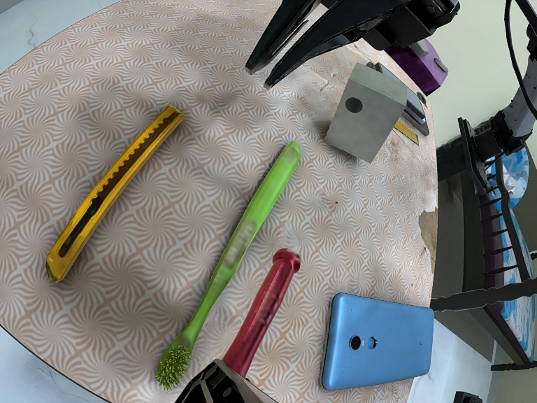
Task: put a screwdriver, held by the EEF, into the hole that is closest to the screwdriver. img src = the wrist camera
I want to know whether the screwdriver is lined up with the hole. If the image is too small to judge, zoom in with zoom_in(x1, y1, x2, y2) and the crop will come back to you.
zoom_in(180, 30, 500, 350)
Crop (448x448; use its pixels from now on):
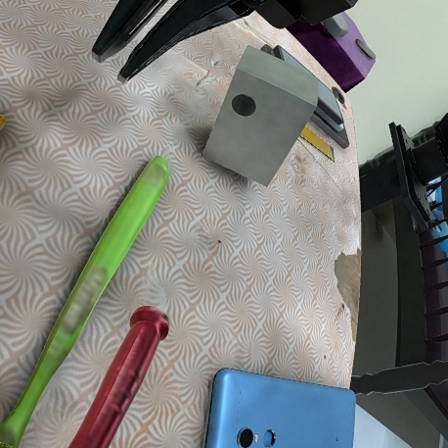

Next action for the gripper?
Tilt the screwdriver's rear end 26° further from the camera, pivoting on its leading end. Move the screwdriver 2.8 mm nearer to the camera. Then guide it straight in.
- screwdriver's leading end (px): (151,320)
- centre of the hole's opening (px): (243,105)
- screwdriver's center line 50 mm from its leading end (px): (93,438)
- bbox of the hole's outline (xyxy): [231, 94, 256, 116]
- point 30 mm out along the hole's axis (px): (233,132)
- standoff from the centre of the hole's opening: 140.0 mm
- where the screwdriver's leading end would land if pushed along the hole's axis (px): (242,109)
